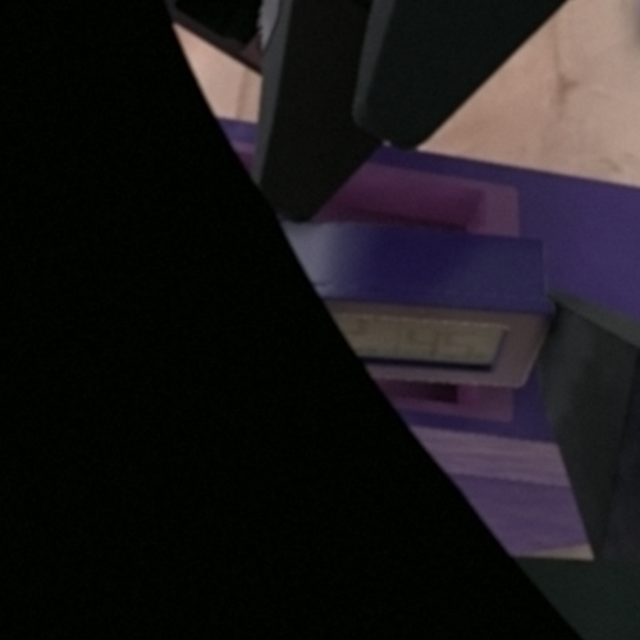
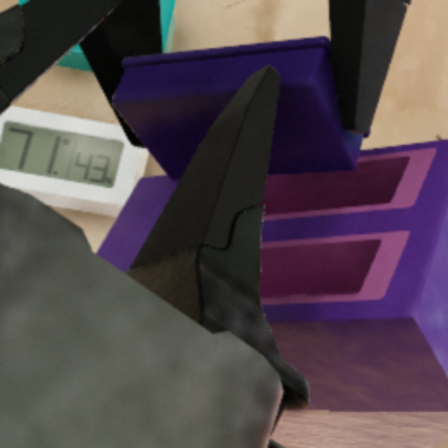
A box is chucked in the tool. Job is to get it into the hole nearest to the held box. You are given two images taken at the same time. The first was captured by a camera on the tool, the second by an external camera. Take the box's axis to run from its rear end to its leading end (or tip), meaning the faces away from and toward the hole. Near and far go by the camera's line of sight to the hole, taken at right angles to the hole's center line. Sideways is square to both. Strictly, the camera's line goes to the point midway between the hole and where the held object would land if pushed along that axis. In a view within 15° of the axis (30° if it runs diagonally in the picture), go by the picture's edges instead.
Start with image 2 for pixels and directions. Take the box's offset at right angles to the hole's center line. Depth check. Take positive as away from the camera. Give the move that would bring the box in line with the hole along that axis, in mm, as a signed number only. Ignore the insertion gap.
-5
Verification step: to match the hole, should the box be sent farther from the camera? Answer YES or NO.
NO
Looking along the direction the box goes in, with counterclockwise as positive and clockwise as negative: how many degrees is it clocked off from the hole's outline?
2°
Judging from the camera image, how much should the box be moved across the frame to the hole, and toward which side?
4 mm toward the right
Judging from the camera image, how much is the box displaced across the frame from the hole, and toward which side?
4 mm toward the left
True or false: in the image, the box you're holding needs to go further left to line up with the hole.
False
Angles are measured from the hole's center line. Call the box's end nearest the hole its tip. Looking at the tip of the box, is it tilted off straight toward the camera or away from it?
Away
